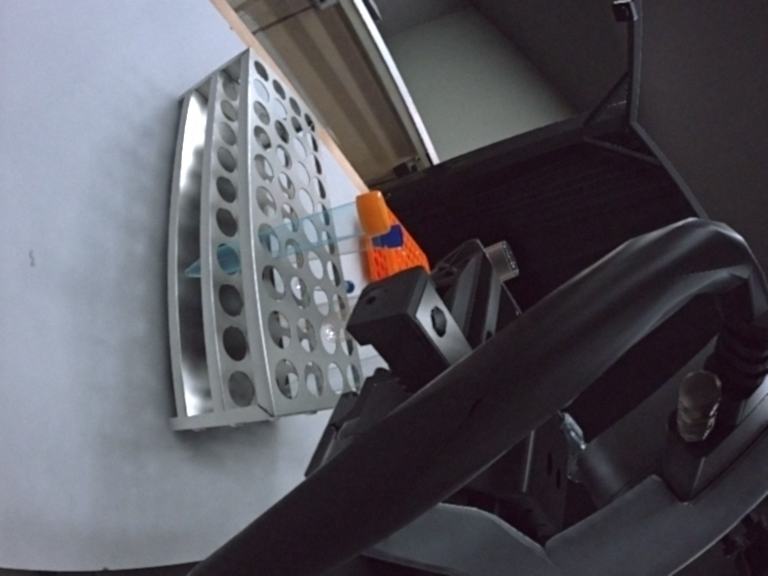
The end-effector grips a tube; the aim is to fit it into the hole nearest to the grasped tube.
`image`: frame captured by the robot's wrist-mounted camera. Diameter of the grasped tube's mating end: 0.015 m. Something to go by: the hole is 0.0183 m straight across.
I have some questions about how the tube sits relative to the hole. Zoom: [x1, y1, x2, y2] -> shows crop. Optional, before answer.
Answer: [270, 280, 370, 380]
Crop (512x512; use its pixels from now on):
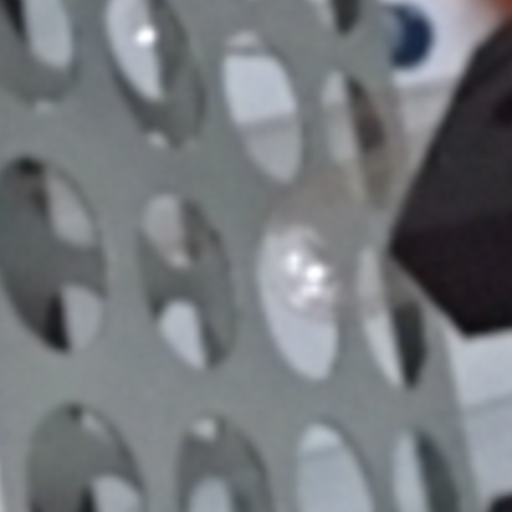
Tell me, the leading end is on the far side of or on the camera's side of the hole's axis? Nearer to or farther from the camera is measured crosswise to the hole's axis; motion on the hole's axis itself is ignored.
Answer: far side
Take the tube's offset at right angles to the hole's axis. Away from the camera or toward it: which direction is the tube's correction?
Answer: Toward the camera.
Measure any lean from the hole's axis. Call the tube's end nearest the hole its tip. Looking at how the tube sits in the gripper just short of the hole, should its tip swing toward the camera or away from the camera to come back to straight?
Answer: Its tip should swing 10° toward the camera.
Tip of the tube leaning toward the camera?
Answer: No
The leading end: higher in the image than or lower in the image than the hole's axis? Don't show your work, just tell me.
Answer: lower
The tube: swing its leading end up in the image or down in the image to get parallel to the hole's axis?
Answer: up
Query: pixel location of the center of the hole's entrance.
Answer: [188, 280]
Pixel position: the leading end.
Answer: [282, 269]
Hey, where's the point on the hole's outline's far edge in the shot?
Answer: [231, 268]
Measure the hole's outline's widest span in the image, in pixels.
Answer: 180
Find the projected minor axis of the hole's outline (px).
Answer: 91
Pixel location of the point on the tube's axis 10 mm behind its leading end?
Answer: [358, 239]
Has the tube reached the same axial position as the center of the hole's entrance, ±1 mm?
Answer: no
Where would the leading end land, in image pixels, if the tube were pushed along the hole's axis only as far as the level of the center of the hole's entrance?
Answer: [206, 290]
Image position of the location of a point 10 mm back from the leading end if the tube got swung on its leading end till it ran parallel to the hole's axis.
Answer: [369, 245]
